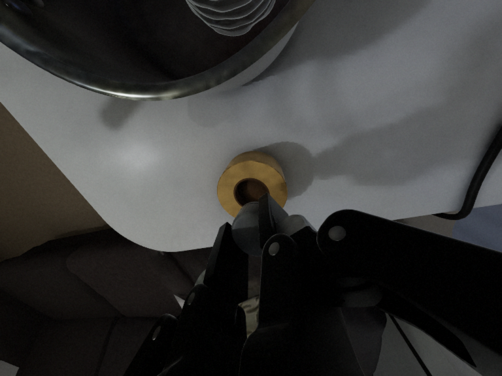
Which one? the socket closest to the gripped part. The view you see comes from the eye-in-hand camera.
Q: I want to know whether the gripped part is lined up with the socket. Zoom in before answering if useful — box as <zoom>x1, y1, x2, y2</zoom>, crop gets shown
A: <zoom>210, 150, 310, 250</zoom>
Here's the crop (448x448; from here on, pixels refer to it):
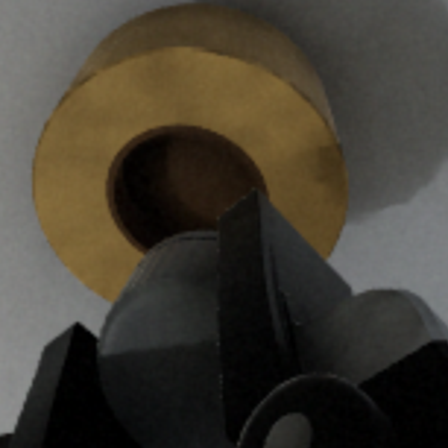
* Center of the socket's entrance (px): (187,201)
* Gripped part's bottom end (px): (215,321)
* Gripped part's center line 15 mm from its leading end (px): (197,374)
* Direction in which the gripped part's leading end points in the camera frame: [0.20, -0.24, 0.95]
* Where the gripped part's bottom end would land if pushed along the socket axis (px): (222,203)
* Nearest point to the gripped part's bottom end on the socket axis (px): (170,318)

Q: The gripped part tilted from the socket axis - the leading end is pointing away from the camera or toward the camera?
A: Away

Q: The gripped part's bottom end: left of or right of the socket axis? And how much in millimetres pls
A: Right, 7 mm
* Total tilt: 15°
